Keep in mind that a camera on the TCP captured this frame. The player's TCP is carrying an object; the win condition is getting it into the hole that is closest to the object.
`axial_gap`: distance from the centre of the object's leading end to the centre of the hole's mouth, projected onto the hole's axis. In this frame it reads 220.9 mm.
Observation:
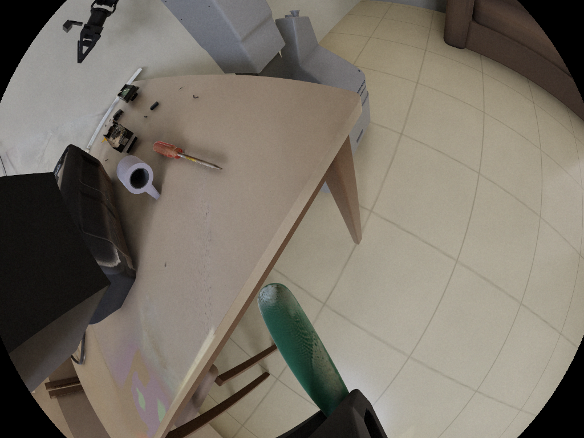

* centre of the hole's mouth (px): x=139, y=178
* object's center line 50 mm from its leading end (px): x=310, y=362
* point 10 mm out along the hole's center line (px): x=141, y=180
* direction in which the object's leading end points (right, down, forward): [-0.47, -0.69, 0.55]
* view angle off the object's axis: 69 degrees
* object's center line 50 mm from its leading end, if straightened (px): x=343, y=332
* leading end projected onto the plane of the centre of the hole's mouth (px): x=133, y=177
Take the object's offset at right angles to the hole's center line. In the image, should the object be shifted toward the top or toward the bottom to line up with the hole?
Toward the bottom
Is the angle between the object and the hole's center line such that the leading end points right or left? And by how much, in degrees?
right, 26 degrees
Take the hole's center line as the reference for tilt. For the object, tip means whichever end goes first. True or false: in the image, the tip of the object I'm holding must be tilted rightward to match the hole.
False
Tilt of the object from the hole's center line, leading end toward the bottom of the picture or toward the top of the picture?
up
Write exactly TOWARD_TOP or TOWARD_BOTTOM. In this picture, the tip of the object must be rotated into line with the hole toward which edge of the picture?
TOWARD_BOTTOM
